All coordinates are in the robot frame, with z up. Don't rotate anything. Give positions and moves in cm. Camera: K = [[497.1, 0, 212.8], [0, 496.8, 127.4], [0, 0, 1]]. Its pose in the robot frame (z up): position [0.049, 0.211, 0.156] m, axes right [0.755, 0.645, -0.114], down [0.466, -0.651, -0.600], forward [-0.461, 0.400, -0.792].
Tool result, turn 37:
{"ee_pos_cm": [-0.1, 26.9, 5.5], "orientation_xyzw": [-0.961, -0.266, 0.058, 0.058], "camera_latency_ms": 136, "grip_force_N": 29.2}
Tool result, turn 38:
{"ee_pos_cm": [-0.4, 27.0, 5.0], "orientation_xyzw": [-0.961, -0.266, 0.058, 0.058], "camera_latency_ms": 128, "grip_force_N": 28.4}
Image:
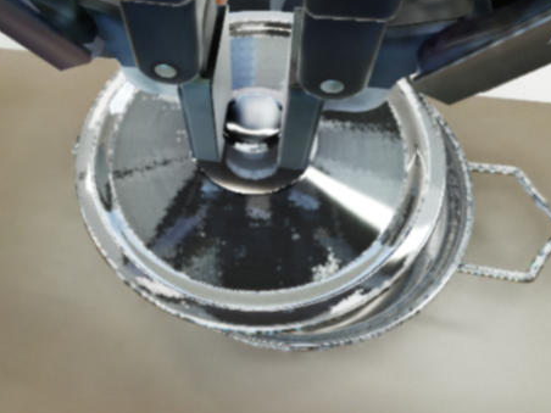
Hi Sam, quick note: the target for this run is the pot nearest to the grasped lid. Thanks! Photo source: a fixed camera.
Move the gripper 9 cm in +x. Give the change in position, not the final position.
[9.0, 0.0, 0.0]

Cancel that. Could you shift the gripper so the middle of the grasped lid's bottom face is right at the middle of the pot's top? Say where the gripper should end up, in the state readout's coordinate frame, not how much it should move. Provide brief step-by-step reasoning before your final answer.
Now at [-0.4, 27.0, 5.0]
Move by [0.8, 0.6, -1.3]
x: -0.4 + 0.8 = 0.4
y: 27.0 + 0.6 = 27.6
z: 5.0 - 1.3 = 3.7
=> [0.4, 27.6, 3.7]

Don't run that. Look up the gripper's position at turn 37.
[-0.1, 26.9, 5.5]
